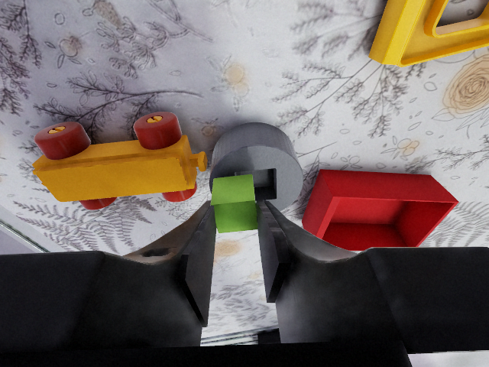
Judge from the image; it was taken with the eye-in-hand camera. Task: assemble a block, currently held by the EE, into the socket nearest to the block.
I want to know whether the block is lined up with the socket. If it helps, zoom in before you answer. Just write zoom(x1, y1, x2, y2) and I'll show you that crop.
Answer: zoom(140, 120, 310, 290)
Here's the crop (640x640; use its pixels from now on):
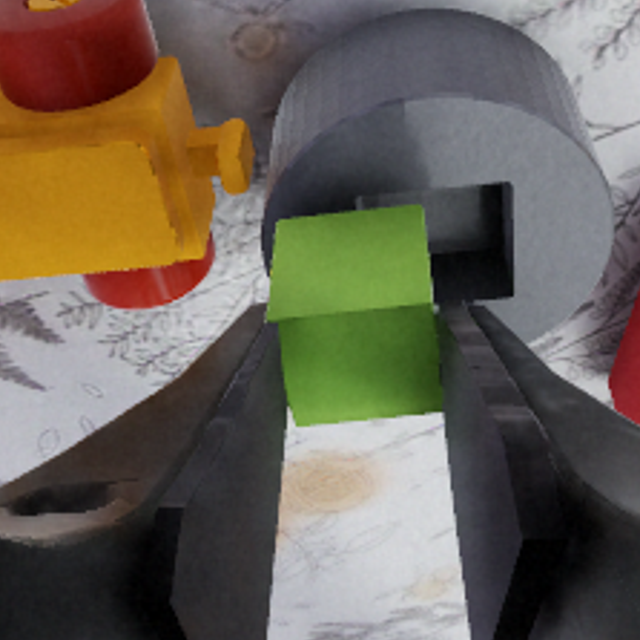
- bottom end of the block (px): (358, 266)
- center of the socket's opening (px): (438, 249)
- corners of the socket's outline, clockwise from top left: (354, 197), (512, 181), (514, 297), (372, 311)
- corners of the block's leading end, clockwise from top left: (275, 217), (422, 201), (434, 310), (301, 324)
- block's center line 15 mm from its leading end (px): (359, 325)
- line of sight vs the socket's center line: 40°
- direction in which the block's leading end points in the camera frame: [-0.04, -0.62, 0.78]
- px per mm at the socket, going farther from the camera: 4.2
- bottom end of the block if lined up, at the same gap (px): (440, 265)
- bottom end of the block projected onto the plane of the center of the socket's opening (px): (358, 249)
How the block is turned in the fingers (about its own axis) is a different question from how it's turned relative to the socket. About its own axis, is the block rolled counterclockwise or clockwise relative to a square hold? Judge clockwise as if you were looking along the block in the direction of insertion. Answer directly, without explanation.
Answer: counterclockwise
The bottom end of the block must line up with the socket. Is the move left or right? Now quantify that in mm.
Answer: 14.4 mm right
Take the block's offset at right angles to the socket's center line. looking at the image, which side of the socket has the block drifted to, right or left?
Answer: left
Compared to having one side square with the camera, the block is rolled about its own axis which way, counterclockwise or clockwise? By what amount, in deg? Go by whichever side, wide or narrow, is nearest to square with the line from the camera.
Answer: 7° counterclockwise
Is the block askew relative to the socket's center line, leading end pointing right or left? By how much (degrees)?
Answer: 0°
